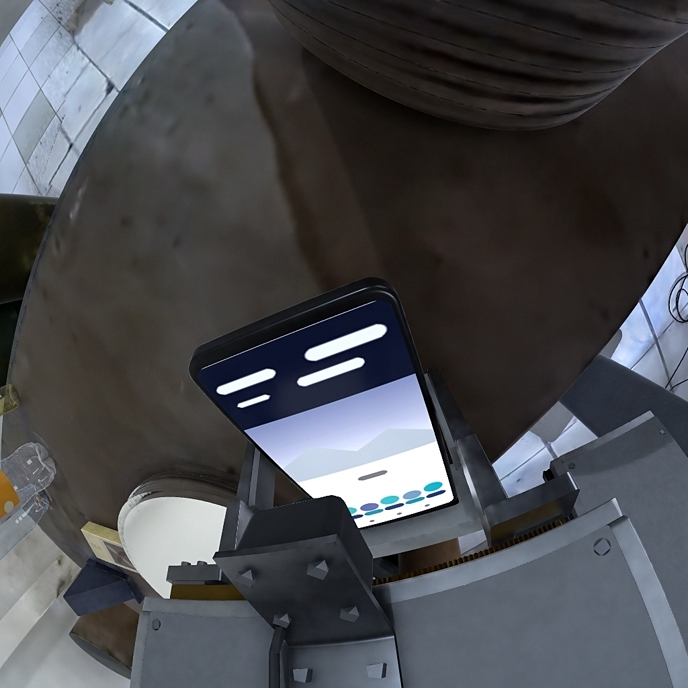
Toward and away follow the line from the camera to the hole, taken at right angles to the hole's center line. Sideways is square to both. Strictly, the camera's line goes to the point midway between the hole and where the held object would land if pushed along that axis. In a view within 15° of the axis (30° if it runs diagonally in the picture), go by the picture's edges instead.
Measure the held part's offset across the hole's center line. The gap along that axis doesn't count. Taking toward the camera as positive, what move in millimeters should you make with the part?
-1.6 mm

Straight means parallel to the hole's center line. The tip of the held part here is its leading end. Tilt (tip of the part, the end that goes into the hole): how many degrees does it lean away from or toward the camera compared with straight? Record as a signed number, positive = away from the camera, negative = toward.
3°

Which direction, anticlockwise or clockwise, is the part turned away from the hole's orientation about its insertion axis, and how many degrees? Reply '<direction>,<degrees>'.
anticlockwise,2

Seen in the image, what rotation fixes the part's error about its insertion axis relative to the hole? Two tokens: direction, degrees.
clockwise 2
